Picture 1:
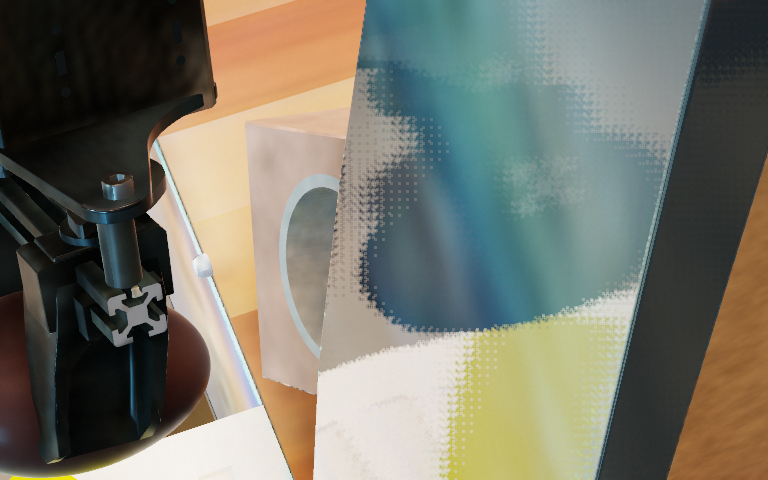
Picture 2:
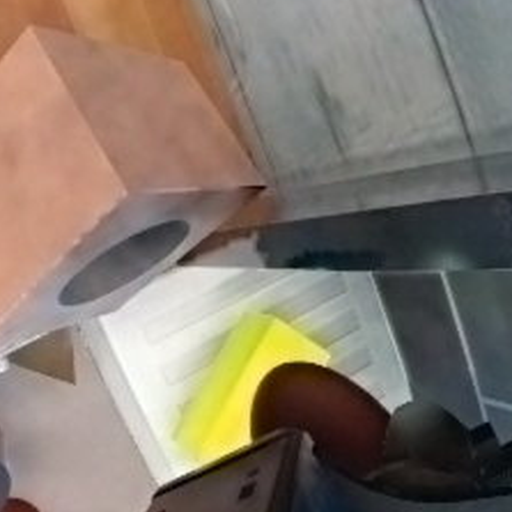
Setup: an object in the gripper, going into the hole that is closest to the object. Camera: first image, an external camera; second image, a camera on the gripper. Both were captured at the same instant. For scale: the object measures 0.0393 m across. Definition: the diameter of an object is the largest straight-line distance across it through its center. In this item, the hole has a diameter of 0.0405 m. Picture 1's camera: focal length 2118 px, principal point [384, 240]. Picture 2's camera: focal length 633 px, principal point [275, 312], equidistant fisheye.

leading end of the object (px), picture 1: [203, 358]
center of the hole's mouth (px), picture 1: [331, 273]
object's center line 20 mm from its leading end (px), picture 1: [121, 371]
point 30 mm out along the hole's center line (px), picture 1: [218, 294]
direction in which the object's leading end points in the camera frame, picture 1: [0.82, -0.10, 0.57]
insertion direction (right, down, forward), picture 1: [0.83, -0.15, 0.54]
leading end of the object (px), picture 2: [273, 367]
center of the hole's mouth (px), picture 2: [125, 264]
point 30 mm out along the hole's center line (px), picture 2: [184, 361]
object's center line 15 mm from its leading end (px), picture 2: [304, 417]
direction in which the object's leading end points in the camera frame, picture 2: [-0.53, -0.84, 0.13]
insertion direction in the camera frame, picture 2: [-0.54, -0.84, 0.07]
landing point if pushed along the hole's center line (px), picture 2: [185, 227]
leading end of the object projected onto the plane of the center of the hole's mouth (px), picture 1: [371, 324]
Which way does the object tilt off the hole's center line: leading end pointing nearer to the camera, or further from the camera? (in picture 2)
further
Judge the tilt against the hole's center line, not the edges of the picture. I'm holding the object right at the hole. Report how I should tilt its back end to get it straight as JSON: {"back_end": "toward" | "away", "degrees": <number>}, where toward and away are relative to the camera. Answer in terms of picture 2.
{"back_end": "away", "degrees": 3}
